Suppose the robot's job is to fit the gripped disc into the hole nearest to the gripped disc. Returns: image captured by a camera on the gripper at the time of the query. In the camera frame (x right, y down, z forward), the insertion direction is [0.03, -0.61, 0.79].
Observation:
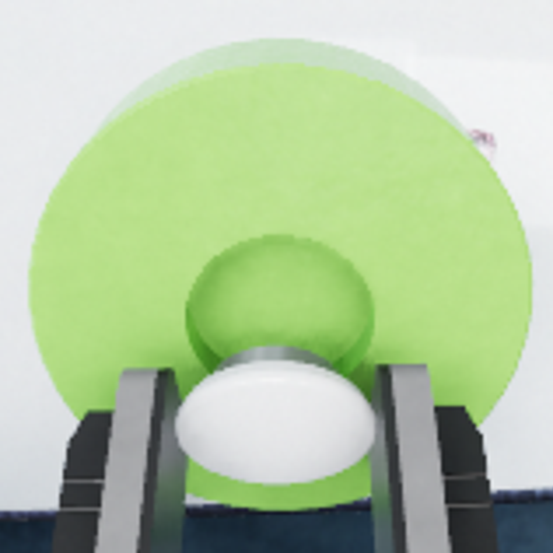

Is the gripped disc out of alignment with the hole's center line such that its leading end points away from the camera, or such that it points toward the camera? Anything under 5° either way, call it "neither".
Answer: Toward
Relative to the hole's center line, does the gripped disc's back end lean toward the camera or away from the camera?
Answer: Away
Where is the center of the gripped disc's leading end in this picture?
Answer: (276, 385)
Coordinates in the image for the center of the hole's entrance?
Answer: (279, 322)
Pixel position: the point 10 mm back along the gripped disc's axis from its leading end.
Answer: (275, 444)
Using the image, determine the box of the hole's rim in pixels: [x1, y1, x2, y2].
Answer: [185, 235, 374, 399]
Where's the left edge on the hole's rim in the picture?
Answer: (185, 321)
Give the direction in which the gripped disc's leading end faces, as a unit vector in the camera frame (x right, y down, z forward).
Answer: [0.01, -0.85, 0.52]
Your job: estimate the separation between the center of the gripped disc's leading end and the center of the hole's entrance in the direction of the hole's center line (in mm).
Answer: 19.5
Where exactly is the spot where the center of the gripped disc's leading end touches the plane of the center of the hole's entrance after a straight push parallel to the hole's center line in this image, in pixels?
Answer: (277, 319)
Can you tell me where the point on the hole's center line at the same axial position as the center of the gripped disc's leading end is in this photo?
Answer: (279, 387)
